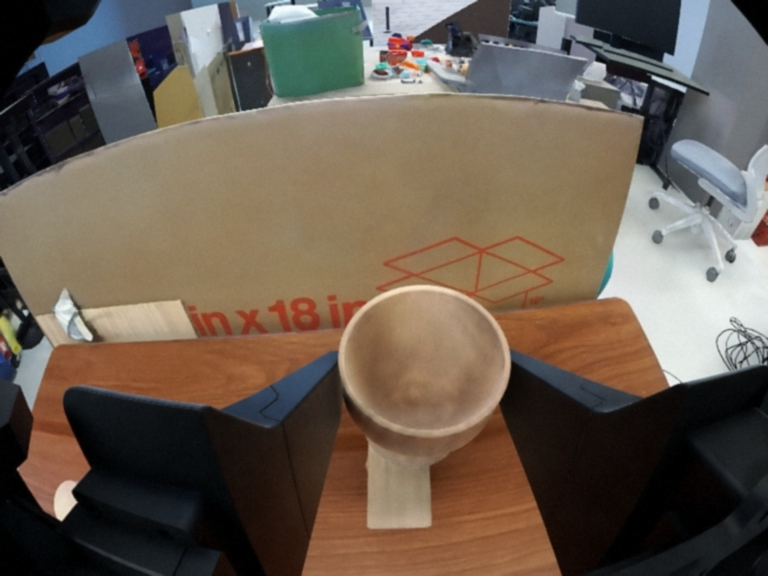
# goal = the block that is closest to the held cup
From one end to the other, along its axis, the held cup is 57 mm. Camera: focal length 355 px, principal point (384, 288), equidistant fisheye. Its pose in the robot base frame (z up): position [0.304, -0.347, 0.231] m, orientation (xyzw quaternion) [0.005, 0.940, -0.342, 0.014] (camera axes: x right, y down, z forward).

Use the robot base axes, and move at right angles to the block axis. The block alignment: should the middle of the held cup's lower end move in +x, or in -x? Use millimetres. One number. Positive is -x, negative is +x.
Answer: -6.0
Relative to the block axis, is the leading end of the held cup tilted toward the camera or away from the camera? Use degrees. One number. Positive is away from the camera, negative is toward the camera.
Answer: +1
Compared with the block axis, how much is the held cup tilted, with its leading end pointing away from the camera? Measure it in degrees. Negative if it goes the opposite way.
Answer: +1
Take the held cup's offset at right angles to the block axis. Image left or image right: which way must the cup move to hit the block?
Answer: Image left
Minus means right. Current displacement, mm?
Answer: -6.1 mm
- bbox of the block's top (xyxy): [366, 356, 432, 528]
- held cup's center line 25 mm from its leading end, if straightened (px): (416, 395)
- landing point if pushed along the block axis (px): (410, 439)
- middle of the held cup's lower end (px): (413, 418)
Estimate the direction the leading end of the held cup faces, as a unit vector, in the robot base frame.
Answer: [0.01, -0.02, -1.00]
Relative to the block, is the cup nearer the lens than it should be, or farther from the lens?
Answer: Nearer
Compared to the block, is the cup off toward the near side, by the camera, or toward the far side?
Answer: Toward the near side, 0.8 mm.
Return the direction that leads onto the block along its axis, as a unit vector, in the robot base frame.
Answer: [0.00, 0.00, -1.00]
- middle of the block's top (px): (398, 437)
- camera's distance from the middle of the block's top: 17.7 cm
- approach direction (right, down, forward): [0.03, 0.64, 0.77]
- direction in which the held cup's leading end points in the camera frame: [0.02, 0.63, 0.78]
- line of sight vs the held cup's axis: 18°
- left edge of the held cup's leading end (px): (362, 414)
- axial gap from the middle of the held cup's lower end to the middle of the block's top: 31.7 mm
